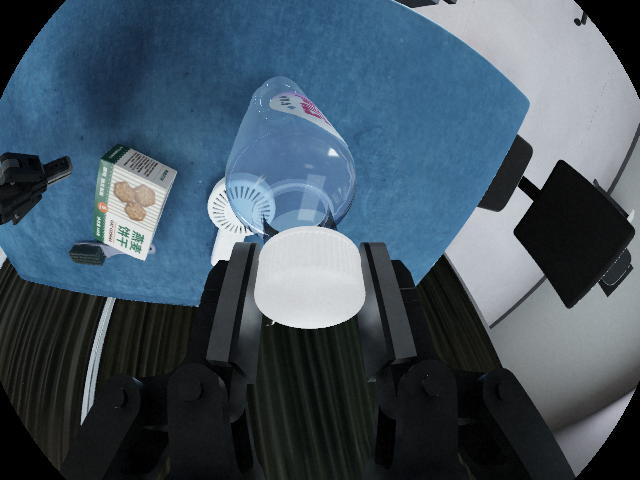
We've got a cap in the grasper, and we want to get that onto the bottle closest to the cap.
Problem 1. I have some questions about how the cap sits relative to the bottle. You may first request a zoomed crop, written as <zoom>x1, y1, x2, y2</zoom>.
<zoom>180, 120, 410, 350</zoom>
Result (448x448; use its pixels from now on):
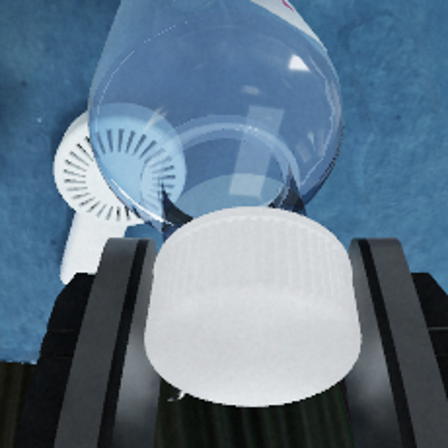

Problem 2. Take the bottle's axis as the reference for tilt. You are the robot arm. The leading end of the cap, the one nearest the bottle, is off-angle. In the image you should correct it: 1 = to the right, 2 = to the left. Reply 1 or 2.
2

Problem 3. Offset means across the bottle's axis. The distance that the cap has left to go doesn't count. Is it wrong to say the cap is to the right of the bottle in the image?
No

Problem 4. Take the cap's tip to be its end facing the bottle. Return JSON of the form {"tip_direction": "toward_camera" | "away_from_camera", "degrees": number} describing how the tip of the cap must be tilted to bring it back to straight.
{"tip_direction": "toward_camera", "degrees": 2}

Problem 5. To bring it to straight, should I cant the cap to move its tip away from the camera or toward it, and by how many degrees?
Tip toward the camera, 2°

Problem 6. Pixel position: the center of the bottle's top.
[221, 193]

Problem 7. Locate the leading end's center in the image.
[252, 282]

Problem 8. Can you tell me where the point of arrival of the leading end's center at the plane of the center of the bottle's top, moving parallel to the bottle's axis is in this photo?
[235, 194]

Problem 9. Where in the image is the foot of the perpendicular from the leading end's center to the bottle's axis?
[235, 282]
